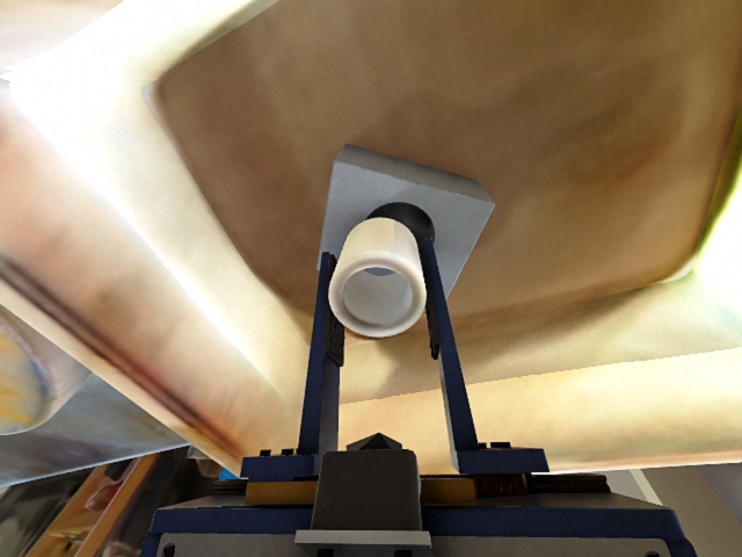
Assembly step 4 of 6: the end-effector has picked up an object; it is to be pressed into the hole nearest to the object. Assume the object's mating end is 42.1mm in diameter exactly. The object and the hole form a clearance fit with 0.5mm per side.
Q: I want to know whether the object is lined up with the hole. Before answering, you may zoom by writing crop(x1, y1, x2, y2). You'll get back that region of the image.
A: crop(320, 140, 520, 340)
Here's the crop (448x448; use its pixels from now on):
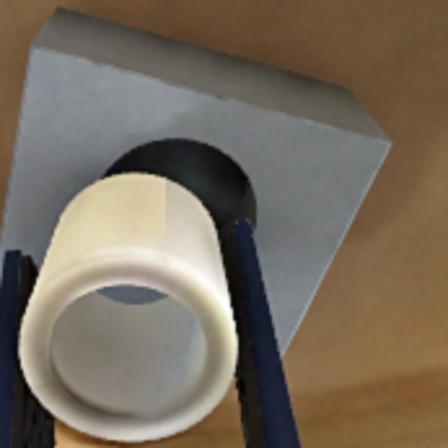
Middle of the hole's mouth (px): [173, 219]
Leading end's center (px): [135, 252]
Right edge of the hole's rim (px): [256, 220]
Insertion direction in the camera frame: [0.06, -0.57, 0.82]
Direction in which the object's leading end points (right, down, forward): [0.06, -0.50, 0.87]
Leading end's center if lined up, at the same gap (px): [173, 234]
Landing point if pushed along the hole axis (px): [136, 236]
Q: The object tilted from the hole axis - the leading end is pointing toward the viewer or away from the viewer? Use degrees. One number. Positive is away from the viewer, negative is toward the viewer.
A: 4.9
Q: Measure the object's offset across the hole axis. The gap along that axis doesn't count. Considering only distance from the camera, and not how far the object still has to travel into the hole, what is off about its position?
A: It is too far from the camera
